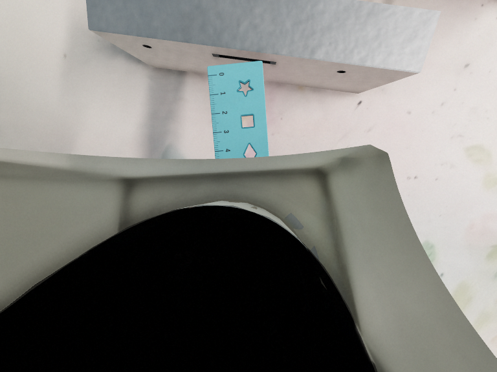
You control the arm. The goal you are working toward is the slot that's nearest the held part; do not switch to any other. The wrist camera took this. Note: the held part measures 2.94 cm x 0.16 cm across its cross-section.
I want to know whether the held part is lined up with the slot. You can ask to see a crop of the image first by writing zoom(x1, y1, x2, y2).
zoom(130, 0, 330, 200)
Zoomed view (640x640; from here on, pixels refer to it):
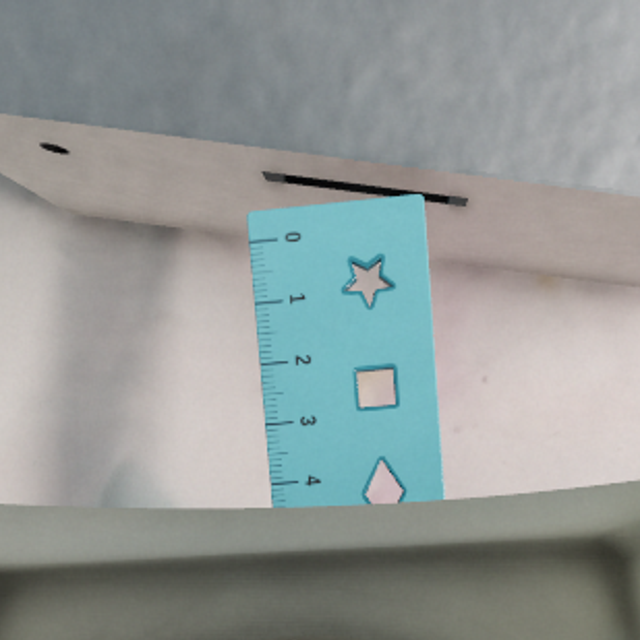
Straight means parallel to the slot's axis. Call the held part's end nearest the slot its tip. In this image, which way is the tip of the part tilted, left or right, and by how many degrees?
Left, 10 degrees
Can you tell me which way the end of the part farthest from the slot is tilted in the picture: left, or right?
Right
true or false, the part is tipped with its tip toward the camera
false
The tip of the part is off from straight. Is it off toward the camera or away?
away
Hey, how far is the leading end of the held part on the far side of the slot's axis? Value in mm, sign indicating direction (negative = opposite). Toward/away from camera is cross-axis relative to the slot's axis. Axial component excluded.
-19.2
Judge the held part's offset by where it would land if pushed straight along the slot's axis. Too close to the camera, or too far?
Too close.
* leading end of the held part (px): (334,204)
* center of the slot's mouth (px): (365,189)
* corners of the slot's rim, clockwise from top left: (280,174), (449,196), (448,203), (284,182)
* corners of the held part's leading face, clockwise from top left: (245,210), (423,192), (423,198), (248,216)
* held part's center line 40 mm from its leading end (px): (354,447)
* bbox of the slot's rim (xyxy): [280, 174, 449, 203]
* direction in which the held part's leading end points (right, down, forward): [-0.08, -1.00, -0.06]
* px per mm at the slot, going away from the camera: 1.7
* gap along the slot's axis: 8.4 mm
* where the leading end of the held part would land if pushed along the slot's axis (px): (340,146)
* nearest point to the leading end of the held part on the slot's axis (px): (360,237)
